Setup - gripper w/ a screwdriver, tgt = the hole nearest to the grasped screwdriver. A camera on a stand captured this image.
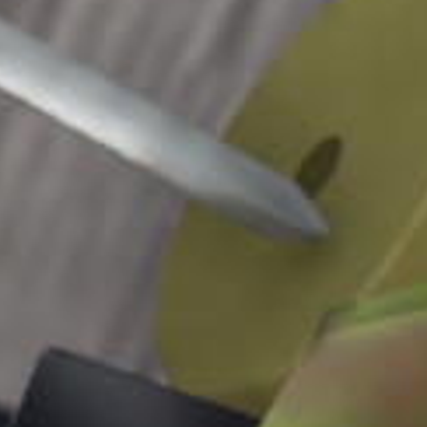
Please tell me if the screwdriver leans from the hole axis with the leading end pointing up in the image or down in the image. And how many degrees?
4° up
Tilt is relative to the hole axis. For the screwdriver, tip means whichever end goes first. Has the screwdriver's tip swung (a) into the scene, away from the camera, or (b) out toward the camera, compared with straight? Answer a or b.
b
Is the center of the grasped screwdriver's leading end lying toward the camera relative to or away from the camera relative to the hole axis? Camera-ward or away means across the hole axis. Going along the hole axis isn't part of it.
toward
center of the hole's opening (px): (316, 169)
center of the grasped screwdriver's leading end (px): (324, 235)
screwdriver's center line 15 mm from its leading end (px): (159, 144)
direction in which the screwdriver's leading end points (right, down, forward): [0.83, 0.48, 0.28]
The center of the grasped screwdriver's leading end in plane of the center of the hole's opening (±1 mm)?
yes
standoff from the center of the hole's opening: 0.7 mm
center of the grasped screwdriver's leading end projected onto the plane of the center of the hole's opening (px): (331, 240)
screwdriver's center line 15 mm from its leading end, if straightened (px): (172, 136)
